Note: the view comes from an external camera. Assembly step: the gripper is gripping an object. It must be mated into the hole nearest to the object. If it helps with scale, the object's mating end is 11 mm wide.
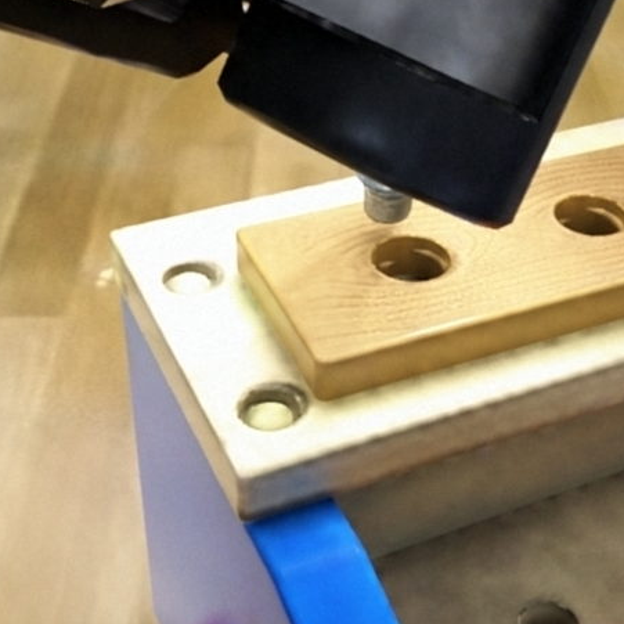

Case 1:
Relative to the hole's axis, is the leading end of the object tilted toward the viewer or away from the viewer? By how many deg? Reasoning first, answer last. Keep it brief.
Leading end at x=387, y=210
10 mm back along its center line: x=389, y=164
If it were straight, that would be at x=389, y=161
The difference has a component of 3.1 px toward the viewer
At about 3.1 px/mm, that's 3.1 / 3.1 = 1.0 mm
Its top leans asin(1.0 / 10) = 6° that way, so its leading end points away from the viewer
Answer: Away, 6°
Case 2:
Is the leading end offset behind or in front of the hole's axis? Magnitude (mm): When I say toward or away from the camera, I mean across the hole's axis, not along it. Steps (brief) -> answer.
Leading end at x=387, y=210, hole at x=411, y=257
Gap along the axis ≈ 4.7 mm
Pushed straight in, it lands at x=386, y=233
Its miss has a component of 23.1 px away from the viewer
Scale that way ≈ 3.31 px/mm
Offset = 23.1 / 3.31 = 7.0 mm
Answer: Behind, 7.0 mm
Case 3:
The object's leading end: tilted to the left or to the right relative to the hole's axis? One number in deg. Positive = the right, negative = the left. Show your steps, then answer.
Leading end at x=387, y=210
10 mm back along its center line: x=389, y=164
If it were straight, that would be at x=389, y=161
The difference has a component of 0.3 px to the right
At about 5.93 px/mm, that's 0.3 / 5.93 = 0.1 mm
Its top leans asin(0.1 / 10) = 1° that way, so its leading end points to the left
Answer: -1
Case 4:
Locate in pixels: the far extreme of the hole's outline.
x=412, y=234
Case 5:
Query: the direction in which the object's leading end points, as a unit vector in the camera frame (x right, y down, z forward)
[-0.06, 0.74, 0.67]
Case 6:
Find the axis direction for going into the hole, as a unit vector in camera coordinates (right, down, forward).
[-0.06, 0.81, 0.59]
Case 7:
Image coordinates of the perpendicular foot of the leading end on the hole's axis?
x=412, y=234
